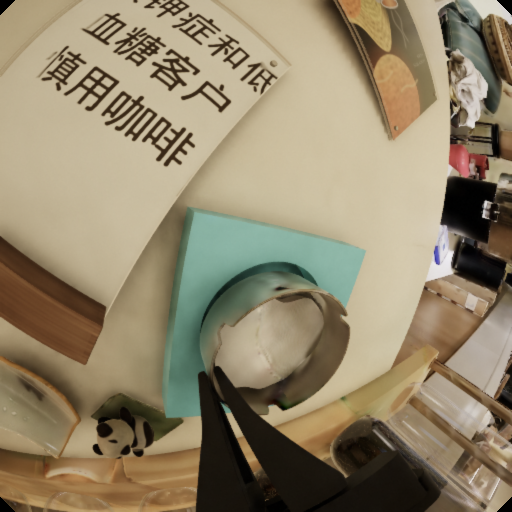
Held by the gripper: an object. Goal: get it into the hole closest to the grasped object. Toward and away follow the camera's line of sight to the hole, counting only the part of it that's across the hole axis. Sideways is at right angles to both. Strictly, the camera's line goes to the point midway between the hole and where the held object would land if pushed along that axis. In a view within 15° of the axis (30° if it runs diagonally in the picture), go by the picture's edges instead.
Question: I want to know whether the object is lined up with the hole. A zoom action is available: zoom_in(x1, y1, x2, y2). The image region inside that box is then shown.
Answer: zoom_in(120, 190, 390, 460)
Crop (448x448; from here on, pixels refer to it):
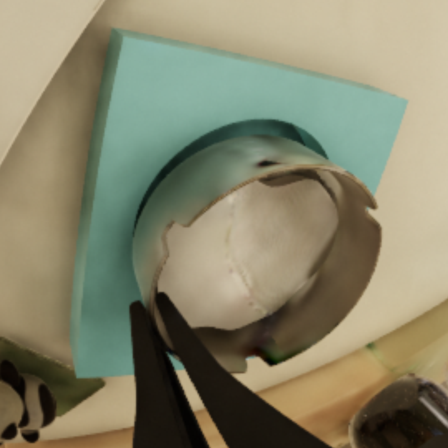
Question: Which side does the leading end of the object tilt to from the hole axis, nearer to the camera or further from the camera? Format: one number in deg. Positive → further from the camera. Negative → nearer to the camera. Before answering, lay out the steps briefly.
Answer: Leading end at (242, 238)
30 mm back along its center line: (280, 285)
If it were straight, that would be at (283, 290)
The difference has a component of 5.3 px nearer to the camera
At about 1.84 px/mm, that's 5.3 / 1.84 = 2.9 mm
Its rear end leans asin(2.9 / 30) = 6° that way, so its leading end points further from the camera
Answer: +6
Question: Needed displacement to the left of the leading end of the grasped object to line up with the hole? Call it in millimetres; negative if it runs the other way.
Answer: -3.8
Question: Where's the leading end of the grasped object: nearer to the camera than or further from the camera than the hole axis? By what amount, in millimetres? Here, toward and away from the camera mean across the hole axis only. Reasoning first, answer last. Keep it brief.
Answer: Leading end at (242, 238), hole at (243, 224)
Gap along the axis ≈ 5.0 mm
Pushed straight in, it lands at (236, 231)
Its miss has a component of 1.1 px further from the camera
Scale that way ≈ 1.9 px/mm
Offset = 1.1 / 1.9 = 0.6 mm
Answer: Further, 0.6 mm
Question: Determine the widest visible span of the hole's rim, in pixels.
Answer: 219 px
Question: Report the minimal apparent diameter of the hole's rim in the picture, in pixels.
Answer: 163 px
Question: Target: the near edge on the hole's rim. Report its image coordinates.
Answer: (184, 147)
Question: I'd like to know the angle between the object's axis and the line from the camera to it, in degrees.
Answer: 40°
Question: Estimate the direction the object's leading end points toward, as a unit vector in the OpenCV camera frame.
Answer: [-0.36, -0.23, 0.90]
